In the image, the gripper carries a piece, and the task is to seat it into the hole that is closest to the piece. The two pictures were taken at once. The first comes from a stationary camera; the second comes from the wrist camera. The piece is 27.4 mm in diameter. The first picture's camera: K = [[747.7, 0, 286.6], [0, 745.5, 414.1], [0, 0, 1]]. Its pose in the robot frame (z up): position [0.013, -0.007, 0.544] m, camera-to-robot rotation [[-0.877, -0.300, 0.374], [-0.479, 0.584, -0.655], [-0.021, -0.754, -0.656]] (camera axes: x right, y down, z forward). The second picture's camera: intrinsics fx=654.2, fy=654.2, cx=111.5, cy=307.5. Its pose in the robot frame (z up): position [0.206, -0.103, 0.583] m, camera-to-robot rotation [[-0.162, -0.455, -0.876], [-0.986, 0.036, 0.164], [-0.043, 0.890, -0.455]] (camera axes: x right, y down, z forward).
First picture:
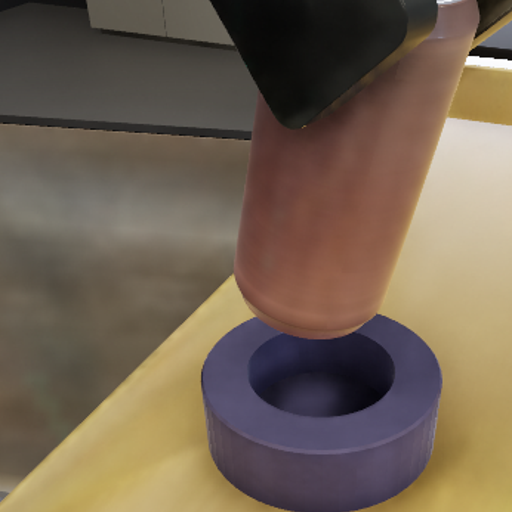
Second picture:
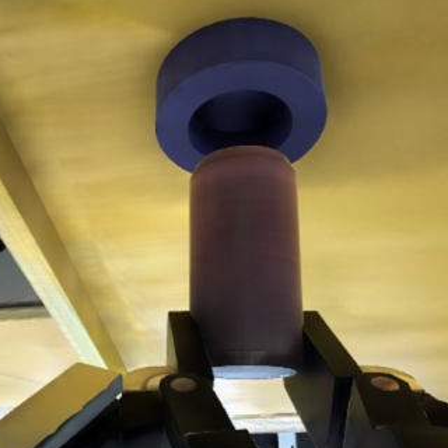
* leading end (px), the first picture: [306, 294]
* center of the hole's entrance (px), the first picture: [320, 368]
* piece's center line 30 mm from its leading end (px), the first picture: [342, 141]
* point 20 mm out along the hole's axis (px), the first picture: [321, 278]
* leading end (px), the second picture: [242, 167]
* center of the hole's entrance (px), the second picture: [239, 128]
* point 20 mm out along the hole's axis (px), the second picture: [242, 186]
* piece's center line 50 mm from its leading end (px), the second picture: [246, 356]
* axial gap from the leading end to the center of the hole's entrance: 15.9 mm
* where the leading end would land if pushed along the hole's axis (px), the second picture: [239, 120]
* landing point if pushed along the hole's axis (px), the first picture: [306, 364]
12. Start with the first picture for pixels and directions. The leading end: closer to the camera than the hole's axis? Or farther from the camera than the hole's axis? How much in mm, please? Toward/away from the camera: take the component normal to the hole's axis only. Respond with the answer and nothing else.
farther, 1.3 mm
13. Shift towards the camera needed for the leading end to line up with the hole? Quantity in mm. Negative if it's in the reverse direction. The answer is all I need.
+1.3
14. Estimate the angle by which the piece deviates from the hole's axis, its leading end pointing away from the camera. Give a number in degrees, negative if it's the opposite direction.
+7.1
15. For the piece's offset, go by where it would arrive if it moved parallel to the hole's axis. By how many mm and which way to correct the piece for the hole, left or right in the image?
2.7 mm right
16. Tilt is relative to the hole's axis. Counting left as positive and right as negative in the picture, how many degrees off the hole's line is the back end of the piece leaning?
-10.9°
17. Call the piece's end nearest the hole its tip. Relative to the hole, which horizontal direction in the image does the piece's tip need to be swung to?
Right
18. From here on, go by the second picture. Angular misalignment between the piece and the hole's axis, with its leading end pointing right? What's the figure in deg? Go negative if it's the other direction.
+1.9
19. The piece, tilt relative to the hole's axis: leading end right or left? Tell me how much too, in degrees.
right, 1.9 degrees
